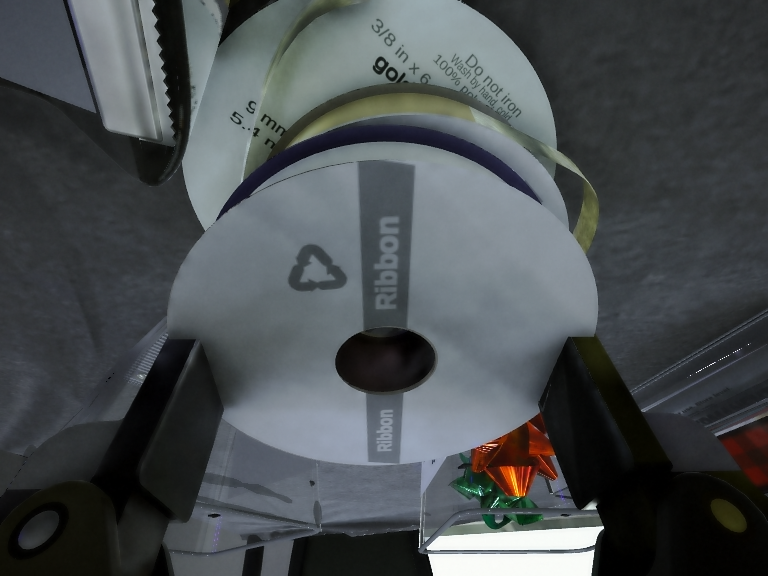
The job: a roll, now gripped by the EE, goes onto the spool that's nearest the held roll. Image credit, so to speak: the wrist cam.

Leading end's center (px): (383, 303)
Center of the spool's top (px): (402, 276)
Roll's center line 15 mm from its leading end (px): (385, 348)
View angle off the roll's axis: 40 deg
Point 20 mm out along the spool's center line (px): (407, 339)
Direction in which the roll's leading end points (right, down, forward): [-0.04, -0.61, 0.79]
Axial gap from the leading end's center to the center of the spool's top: 8.9 mm
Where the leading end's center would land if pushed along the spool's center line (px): (382, 277)
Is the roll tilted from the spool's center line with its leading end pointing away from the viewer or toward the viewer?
Away
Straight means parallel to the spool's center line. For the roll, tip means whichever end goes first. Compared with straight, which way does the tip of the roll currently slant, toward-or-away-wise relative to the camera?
Away from the camera
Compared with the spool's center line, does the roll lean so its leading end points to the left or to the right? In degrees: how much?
Left, 2 deg
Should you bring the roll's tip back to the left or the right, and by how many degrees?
The right, 2°
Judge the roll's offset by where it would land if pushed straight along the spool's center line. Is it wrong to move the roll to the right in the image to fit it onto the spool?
No
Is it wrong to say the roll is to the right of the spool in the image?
Yes
